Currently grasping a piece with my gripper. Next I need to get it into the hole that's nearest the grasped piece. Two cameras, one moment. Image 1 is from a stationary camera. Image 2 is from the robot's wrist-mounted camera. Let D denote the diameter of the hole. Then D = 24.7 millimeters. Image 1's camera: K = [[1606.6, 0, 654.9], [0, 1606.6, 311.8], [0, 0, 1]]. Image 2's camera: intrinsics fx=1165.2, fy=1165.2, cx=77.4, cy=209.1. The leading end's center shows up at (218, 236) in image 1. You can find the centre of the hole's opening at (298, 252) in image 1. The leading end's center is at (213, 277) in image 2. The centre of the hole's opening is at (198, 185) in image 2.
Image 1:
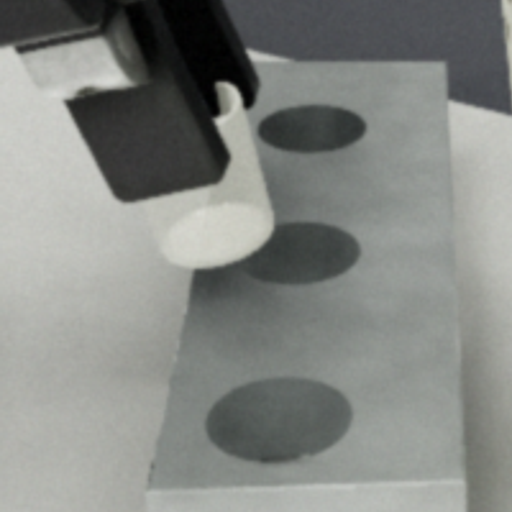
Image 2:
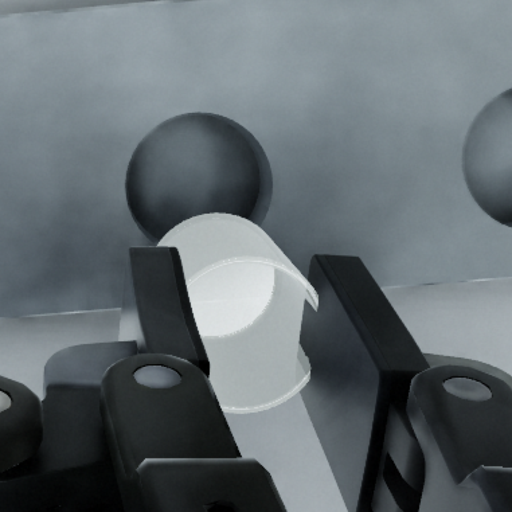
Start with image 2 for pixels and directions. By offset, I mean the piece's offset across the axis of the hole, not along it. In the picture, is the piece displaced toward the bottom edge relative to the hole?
Yes
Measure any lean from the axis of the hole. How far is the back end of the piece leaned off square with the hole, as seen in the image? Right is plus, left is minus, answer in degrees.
4°
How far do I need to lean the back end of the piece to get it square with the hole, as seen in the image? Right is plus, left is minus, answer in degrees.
-4°
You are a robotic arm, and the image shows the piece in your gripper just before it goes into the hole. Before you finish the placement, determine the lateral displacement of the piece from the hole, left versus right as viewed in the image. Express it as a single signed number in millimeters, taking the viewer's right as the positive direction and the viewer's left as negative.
+2.2 mm
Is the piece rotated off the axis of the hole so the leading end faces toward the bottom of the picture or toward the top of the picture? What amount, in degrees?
10° up
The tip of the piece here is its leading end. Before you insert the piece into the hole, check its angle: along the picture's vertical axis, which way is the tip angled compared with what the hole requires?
Up
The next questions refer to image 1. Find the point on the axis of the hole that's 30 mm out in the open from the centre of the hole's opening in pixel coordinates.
(288, 117)
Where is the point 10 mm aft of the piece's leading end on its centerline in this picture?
(204, 194)
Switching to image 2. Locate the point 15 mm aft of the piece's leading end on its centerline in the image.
(228, 306)
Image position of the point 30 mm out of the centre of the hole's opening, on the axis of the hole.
(213, 196)
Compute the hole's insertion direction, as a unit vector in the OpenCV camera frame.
[0.03, -0.07, 1.00]
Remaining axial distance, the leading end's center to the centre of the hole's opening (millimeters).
4.4 mm
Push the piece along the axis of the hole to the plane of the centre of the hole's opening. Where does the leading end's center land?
(211, 274)
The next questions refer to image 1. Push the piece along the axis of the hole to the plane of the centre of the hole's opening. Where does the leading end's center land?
(220, 256)
